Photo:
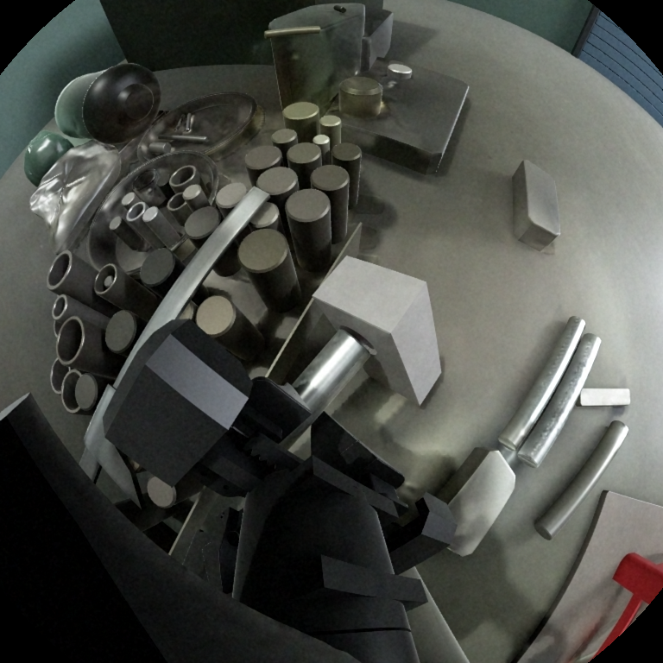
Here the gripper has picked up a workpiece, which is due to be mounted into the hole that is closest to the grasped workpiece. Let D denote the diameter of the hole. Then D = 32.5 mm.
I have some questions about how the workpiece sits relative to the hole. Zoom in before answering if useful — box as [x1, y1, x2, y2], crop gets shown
[290, 310, 410, 430]
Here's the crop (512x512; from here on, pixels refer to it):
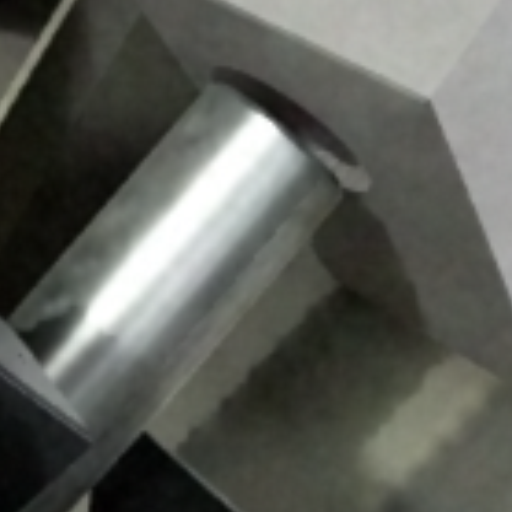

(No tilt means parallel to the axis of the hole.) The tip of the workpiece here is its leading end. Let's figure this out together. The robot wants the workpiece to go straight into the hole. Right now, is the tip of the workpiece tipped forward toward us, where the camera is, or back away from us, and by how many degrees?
Forward toward us, 8 degrees.

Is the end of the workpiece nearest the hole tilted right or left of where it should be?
right

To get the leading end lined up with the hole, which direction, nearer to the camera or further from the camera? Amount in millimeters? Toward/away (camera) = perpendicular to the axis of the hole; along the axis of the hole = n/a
Unclear from this view: probably between 1 mm further and 12 mm further. I'd look again from closer, or from another side.

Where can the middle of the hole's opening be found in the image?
[289, 129]

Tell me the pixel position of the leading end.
[280, 135]

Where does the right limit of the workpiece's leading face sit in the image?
[347, 191]

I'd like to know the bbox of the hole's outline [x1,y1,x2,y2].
[210, 66, 369, 190]

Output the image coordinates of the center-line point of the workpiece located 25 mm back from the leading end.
[180, 253]

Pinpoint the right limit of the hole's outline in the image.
[368, 189]

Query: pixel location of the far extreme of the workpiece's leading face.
[276, 142]

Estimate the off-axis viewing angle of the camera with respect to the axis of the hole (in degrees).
76

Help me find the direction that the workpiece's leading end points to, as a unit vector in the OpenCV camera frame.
[0.65, -0.76, 0.08]

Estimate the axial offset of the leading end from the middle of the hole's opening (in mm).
2

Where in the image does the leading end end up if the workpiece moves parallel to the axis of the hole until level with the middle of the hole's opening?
[289, 123]
